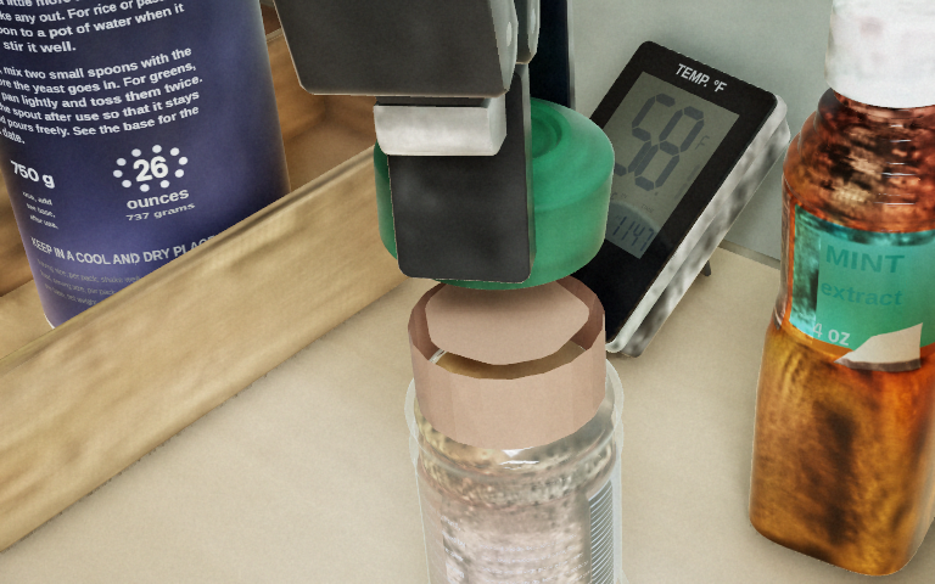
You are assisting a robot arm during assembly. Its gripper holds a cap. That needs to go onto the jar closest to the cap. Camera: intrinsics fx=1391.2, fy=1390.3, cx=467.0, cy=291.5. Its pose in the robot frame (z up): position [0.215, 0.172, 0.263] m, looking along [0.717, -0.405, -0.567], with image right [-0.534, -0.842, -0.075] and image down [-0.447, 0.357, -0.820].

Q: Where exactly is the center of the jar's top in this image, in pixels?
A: (504, 312)
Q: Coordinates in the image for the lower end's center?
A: (491, 226)
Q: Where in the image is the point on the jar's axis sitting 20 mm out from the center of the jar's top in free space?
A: (497, 218)
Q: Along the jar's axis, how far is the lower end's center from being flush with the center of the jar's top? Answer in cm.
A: 1.49 cm
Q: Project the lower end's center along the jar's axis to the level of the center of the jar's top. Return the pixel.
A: (497, 294)
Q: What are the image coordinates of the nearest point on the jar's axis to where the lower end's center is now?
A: (498, 243)
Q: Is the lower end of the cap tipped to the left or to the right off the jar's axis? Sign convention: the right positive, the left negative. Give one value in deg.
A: -5.0
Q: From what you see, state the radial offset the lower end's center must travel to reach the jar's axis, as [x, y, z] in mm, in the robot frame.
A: [-5.6, 2.2, 0.0]
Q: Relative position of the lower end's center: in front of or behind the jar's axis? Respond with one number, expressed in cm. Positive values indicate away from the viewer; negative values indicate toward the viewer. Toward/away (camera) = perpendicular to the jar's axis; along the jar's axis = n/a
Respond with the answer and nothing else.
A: +0.59
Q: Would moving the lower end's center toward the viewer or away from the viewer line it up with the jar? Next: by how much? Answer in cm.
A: 0.59 cm toward
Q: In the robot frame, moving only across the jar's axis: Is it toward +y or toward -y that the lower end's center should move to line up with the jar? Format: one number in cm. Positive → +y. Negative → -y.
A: +0.22
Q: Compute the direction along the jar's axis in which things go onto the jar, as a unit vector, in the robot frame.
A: [0.00, 0.00, -1.00]
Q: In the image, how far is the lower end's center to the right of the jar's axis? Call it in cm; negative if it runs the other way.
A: -0.10
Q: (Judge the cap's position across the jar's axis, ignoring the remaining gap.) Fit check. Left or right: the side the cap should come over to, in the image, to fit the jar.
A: Right
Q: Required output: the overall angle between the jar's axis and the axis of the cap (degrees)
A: 5.1
